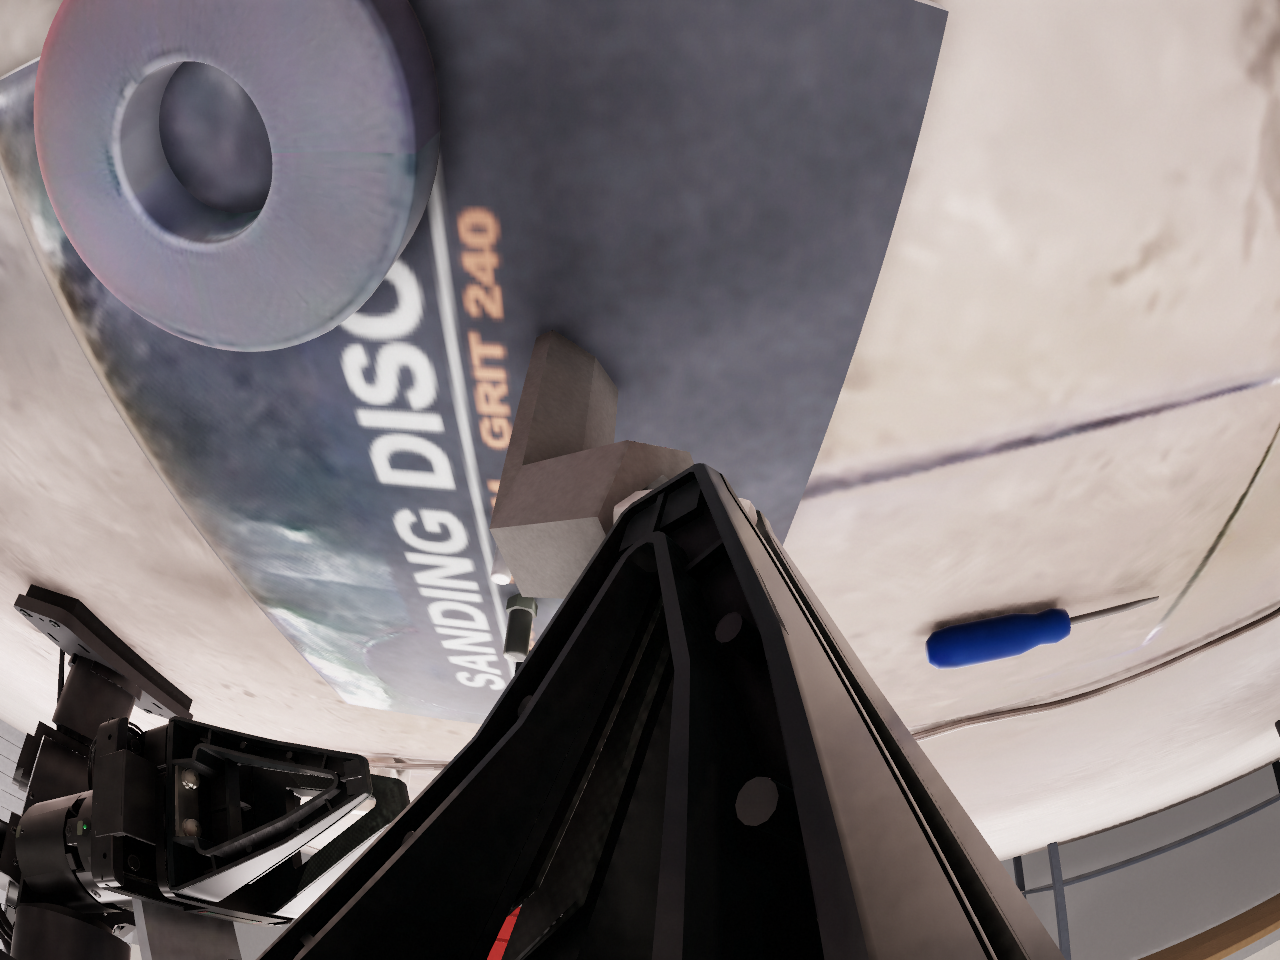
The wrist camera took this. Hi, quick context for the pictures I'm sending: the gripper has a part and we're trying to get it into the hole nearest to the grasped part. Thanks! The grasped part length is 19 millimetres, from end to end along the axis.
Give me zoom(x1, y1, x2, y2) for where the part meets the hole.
zoom(500, 390, 740, 630)
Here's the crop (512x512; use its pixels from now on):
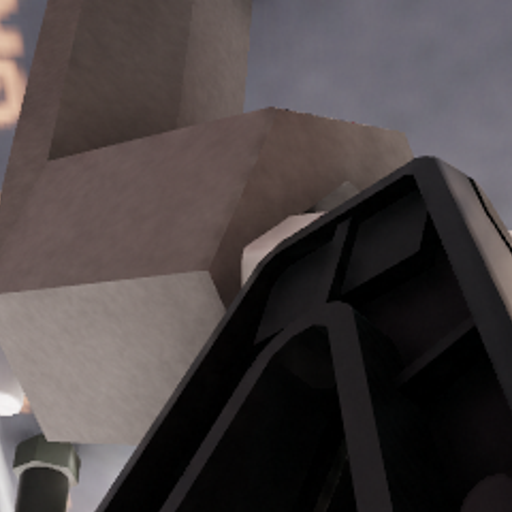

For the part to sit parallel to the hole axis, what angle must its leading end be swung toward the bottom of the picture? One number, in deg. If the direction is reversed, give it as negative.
1

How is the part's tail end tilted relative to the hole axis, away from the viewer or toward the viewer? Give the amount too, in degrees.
toward, 1 degree

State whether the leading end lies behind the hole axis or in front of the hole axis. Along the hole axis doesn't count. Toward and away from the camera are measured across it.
in front

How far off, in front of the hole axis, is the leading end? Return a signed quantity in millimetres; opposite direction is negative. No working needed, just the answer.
6.6

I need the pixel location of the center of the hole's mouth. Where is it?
[349, 280]

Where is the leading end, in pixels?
[284, 291]

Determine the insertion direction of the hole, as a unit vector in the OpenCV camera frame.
[-0.71, 0.12, 0.70]

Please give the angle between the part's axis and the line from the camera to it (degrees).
44 degrees

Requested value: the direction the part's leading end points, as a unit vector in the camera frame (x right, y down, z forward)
[-0.70, 0.10, 0.71]

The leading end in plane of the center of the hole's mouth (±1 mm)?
yes

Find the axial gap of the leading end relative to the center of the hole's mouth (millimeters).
0.3 mm

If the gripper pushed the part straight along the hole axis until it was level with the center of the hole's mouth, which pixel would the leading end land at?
[281, 292]
